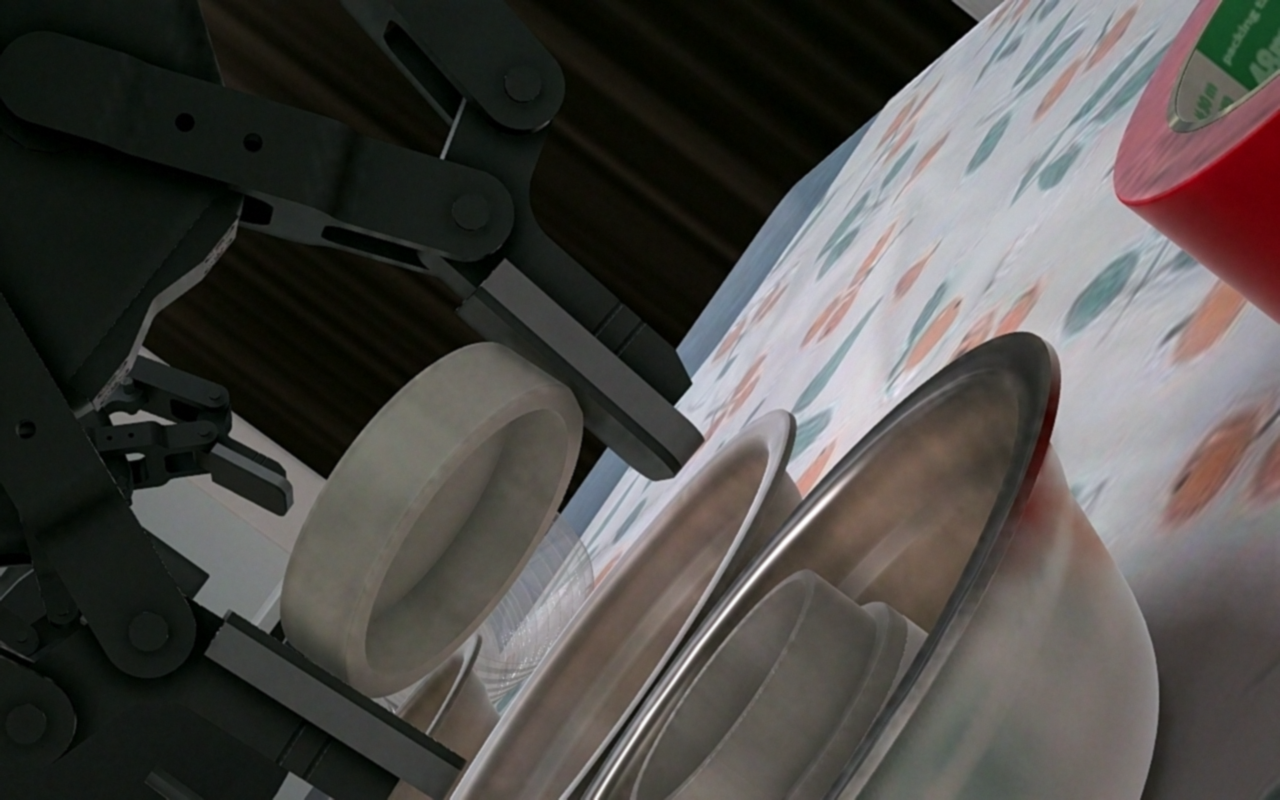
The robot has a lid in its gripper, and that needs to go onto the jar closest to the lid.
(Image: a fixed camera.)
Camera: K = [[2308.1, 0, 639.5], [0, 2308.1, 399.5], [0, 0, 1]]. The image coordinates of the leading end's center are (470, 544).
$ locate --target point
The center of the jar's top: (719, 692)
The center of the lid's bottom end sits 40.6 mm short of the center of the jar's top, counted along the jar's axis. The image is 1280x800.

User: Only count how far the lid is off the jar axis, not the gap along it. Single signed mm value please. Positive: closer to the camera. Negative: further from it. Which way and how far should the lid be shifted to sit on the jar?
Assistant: -1.2

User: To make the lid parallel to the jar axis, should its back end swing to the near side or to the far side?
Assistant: near side

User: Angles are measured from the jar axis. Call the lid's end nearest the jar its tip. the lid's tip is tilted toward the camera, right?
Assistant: yes

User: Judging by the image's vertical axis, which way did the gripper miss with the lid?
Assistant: Down
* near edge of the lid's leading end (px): (412, 506)
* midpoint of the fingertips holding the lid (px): (546, 602)
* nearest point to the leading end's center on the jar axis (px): (486, 521)
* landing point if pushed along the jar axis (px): (705, 716)
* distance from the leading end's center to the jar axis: 4.0 mm
